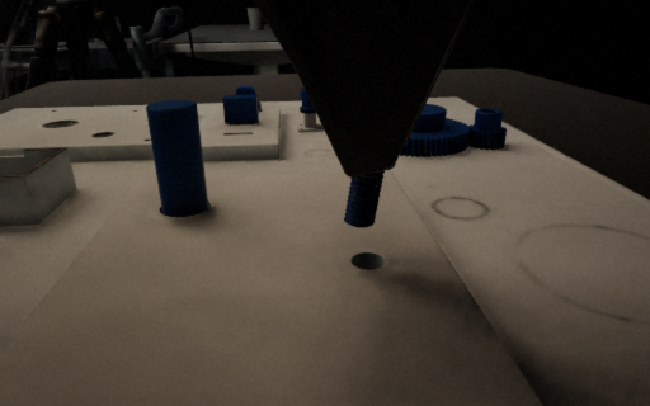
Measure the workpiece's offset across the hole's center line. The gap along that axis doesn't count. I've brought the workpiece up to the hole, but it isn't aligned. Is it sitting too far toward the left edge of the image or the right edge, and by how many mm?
The left edge, 2.7 mm
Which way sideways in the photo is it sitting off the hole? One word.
left
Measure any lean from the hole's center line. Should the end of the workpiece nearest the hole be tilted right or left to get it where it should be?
right
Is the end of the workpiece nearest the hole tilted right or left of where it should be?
left
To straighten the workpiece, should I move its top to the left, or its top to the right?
Top to the left
